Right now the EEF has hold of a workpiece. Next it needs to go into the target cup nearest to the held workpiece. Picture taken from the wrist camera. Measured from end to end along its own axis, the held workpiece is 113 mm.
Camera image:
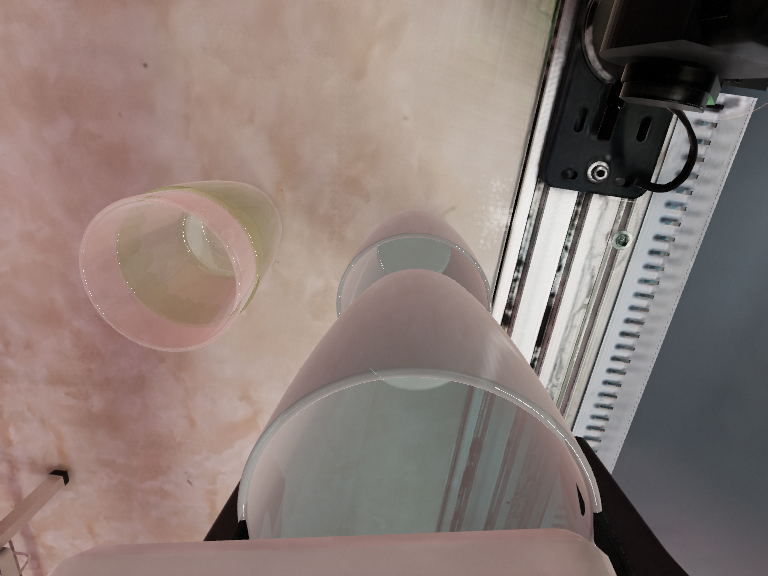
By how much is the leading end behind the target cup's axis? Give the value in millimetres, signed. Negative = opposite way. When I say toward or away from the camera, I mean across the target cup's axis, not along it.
-4
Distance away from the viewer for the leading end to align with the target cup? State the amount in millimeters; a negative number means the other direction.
4
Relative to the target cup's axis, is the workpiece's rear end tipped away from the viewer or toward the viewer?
toward
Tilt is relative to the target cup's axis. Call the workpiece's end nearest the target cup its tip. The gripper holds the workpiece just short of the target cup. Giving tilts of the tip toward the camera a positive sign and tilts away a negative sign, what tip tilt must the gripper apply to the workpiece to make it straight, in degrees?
+3°
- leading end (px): (415, 330)
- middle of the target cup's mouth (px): (413, 309)
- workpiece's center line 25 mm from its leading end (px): (415, 355)
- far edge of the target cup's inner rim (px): (413, 373)
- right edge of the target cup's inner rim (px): (488, 309)
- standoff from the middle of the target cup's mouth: 33 mm
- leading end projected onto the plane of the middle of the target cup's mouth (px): (415, 302)
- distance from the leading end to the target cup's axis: 4 mm
